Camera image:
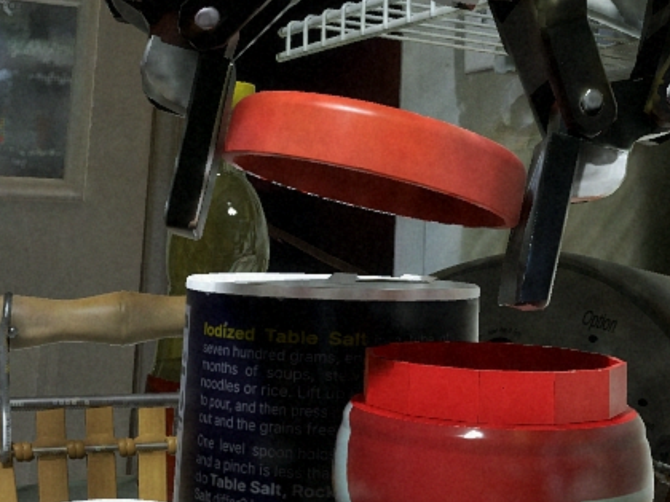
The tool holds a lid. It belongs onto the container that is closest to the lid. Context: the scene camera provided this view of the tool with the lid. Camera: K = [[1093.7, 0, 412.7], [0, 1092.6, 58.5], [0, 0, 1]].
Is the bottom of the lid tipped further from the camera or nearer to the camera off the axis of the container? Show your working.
If it were straight, the lid would be seen about 92° from end-on
It's seen about 97° from end-on
Its rear end leans 97 - 92 = 5° further from the camera, so its bottom points nearer to the camera
=> nearer
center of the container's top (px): [493, 354]
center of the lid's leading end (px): [368, 193]
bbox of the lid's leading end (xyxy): [220, 152, 517, 230]
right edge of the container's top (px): [623, 360]
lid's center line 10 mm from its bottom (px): [379, 149]
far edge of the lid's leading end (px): [373, 210]
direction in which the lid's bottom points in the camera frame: [-0.22, 0.94, -0.24]
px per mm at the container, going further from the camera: 0.5
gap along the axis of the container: 34.3 mm
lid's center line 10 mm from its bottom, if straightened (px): [370, 147]
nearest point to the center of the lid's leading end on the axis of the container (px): [497, 201]
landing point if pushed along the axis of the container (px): [361, 358]
